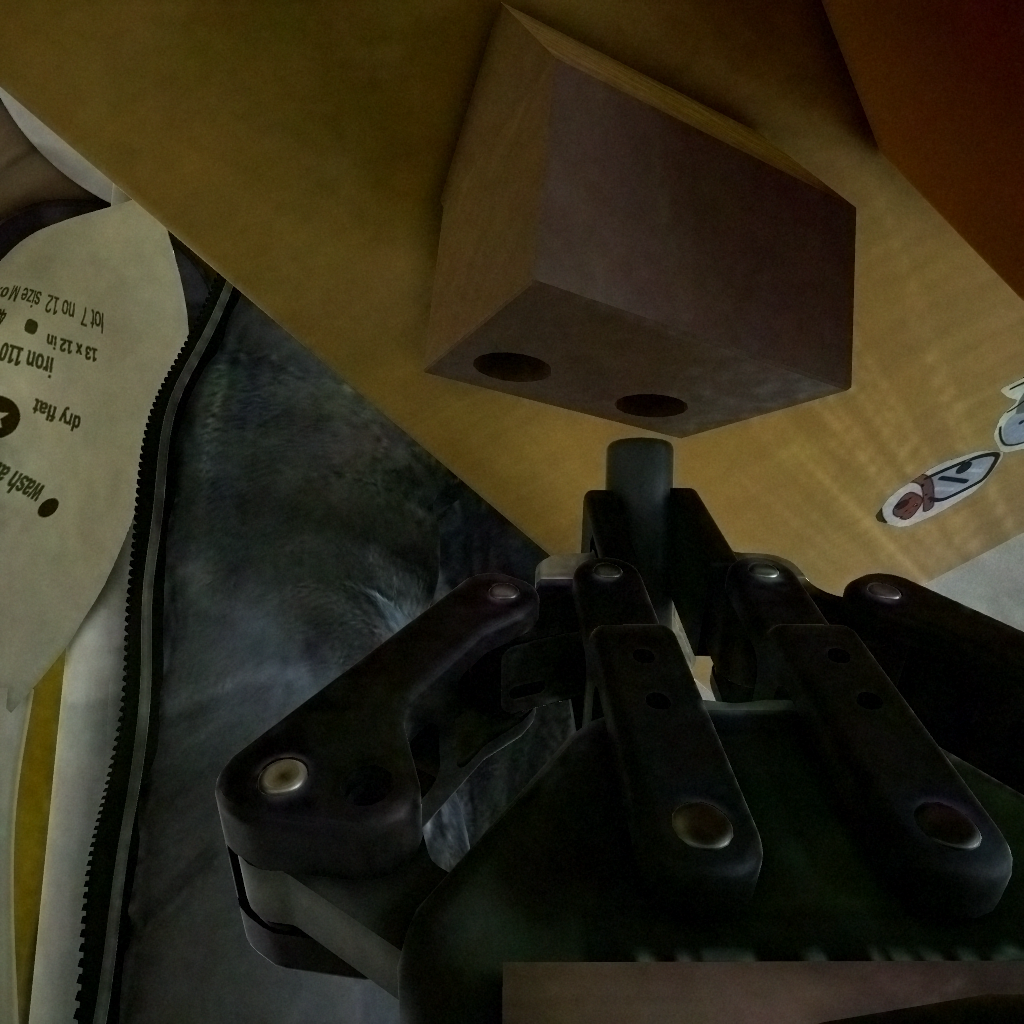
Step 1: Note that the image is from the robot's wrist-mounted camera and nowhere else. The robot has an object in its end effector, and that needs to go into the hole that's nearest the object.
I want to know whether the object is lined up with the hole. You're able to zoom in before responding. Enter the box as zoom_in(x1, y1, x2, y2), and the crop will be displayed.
zoom_in(480, 360, 770, 650)
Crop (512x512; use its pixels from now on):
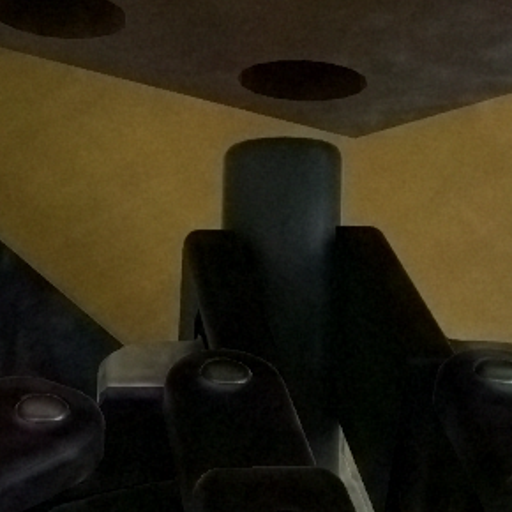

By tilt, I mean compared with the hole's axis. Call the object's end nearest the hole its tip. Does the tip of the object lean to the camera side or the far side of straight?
It leans to the camera side, by 4°.

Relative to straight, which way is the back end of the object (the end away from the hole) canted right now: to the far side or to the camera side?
Far side

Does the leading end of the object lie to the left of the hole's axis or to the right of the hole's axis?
left

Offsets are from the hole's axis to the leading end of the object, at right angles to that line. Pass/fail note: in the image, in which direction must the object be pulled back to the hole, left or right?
Right

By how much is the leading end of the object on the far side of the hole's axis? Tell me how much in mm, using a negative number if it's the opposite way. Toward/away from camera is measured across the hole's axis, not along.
0

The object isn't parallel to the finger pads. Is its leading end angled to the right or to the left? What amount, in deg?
1° right

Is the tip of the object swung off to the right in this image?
No.
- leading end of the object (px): (282, 145)
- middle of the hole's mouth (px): (301, 81)
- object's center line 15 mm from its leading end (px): (281, 256)
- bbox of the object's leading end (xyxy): [223, 133, 342, 156]
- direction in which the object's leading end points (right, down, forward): [0.03, -0.99, 0.10]
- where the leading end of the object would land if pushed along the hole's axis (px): (287, 80)
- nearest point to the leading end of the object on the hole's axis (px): (296, 147)
